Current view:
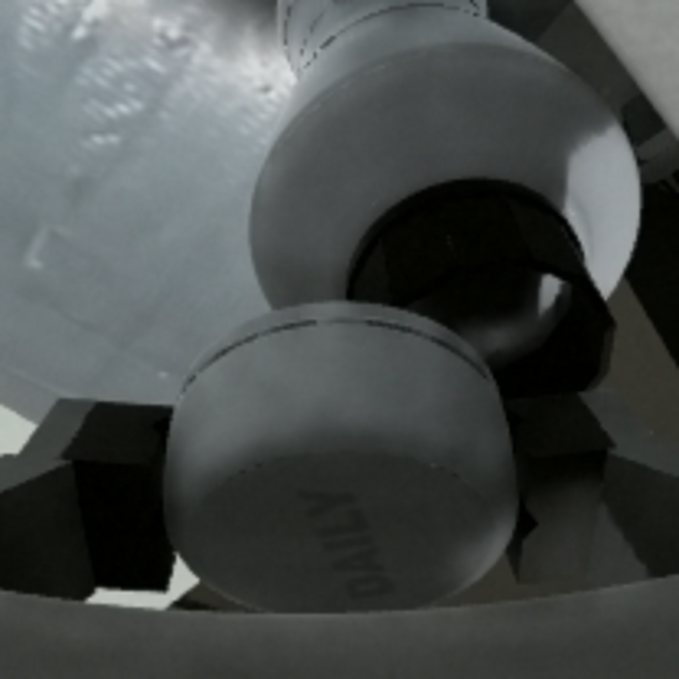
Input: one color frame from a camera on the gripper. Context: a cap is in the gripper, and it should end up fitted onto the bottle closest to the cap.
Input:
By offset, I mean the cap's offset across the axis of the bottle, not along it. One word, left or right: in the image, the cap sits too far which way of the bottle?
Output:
left
